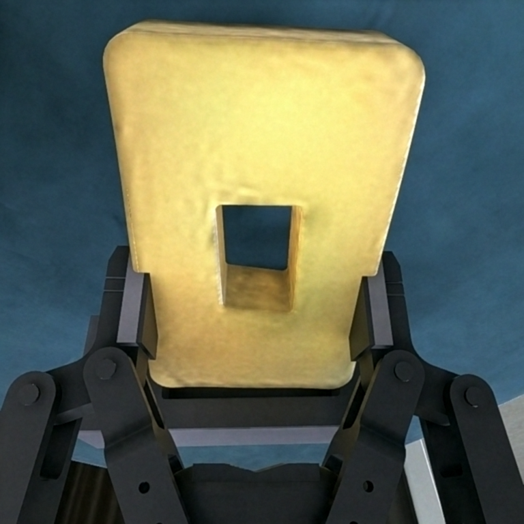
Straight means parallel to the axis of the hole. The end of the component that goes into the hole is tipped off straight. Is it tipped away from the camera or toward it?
toward

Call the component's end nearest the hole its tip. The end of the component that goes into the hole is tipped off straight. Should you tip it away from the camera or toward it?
away

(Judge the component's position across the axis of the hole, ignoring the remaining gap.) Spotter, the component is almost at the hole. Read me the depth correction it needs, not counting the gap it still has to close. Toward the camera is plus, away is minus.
-4 mm

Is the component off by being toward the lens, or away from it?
Toward the lens, 4 mm.
